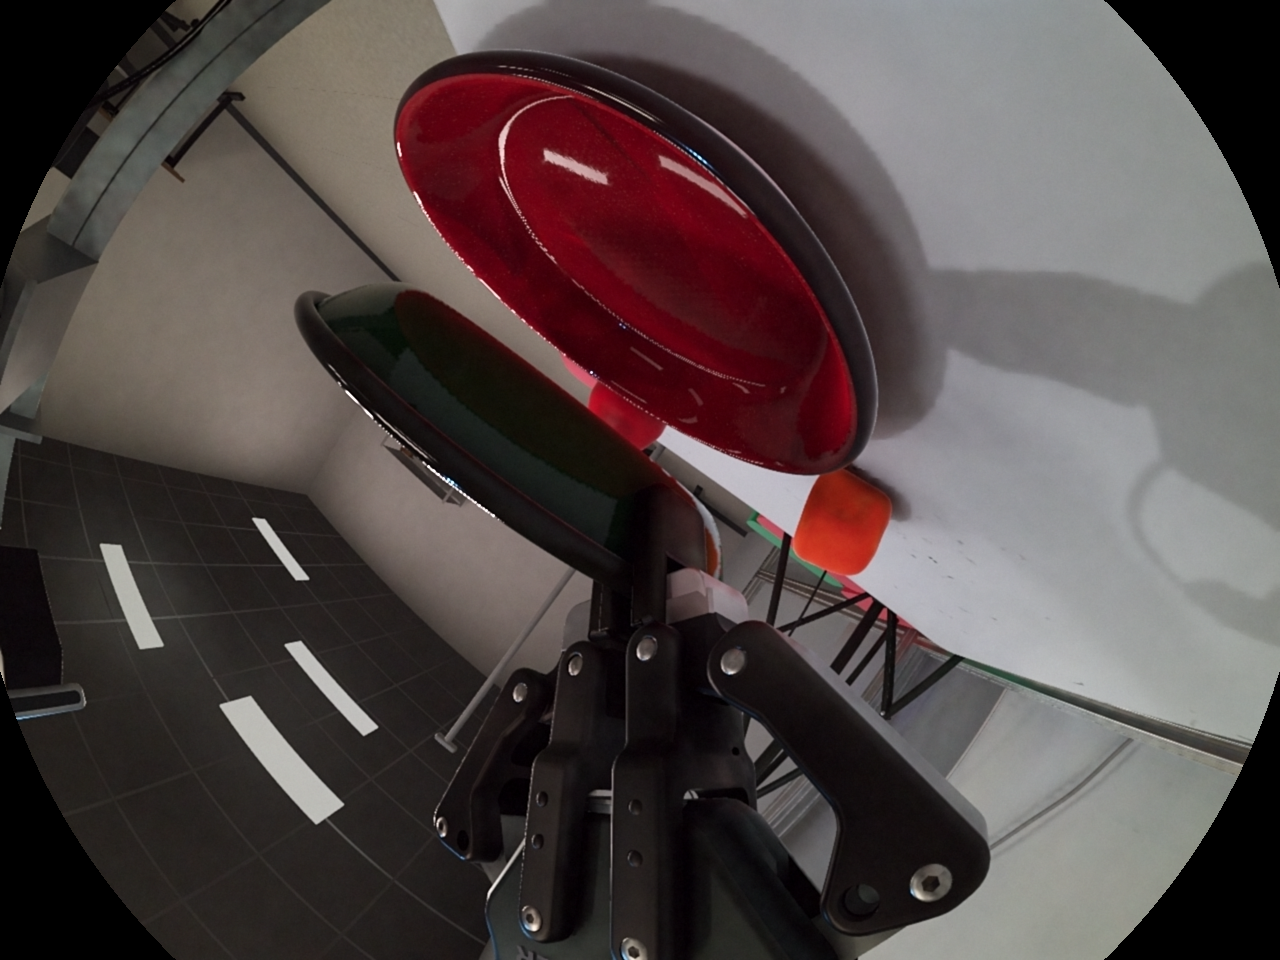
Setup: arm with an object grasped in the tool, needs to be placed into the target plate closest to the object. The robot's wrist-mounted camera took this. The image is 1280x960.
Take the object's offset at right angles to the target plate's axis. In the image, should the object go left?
Yes
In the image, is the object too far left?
No
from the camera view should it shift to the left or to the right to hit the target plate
to the left
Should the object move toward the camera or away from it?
toward
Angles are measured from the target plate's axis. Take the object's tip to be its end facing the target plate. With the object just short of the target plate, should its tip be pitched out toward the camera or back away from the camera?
Back away from the camera
